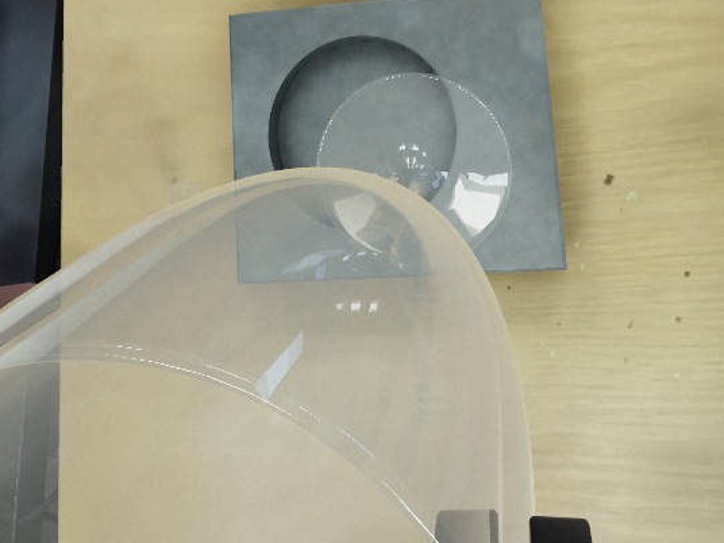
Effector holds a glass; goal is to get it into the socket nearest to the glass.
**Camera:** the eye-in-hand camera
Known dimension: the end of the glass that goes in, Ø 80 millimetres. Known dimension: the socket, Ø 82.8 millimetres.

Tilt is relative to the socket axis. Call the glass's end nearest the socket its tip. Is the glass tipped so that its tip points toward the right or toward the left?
Its tip points toward the left.
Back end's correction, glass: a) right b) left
b
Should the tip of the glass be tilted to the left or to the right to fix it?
The tip should be tilted to the right.
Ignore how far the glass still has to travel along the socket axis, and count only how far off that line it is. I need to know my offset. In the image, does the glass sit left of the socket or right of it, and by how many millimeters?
Right of it, 25 mm
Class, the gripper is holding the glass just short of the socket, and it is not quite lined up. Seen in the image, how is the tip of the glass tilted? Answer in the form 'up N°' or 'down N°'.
up 9°
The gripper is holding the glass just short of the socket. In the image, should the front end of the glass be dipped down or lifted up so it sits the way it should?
down
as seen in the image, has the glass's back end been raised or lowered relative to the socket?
it's been lowered.
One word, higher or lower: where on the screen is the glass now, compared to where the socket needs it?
lower
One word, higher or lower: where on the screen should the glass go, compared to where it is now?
higher
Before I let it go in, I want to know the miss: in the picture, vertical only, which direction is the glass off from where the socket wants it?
Down
